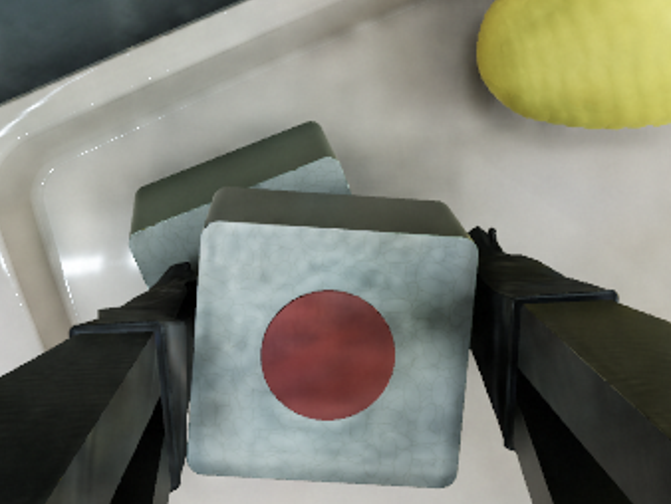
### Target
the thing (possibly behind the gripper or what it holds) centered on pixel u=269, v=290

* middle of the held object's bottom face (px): x=324, y=303
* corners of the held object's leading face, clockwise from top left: x=213, y=184, x=451, y=200, x=431, y=417, x=199, y=403
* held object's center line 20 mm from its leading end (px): x=330, y=352
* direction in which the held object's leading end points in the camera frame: [-0.03, -0.11, 0.99]
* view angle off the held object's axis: 20°
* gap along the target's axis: 7.7 mm
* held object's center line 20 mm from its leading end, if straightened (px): x=345, y=369
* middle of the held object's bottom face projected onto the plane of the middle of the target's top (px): x=317, y=281
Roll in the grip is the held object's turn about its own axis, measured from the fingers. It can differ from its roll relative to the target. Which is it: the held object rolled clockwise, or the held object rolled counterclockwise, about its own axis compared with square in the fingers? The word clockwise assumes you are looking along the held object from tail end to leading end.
clockwise
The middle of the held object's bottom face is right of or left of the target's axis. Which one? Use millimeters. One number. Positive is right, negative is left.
8.0
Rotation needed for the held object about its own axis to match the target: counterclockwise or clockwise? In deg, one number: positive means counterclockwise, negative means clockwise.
25
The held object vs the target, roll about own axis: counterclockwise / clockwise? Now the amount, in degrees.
clockwise, 25°
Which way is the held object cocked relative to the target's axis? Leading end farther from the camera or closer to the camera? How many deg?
farther, 9°
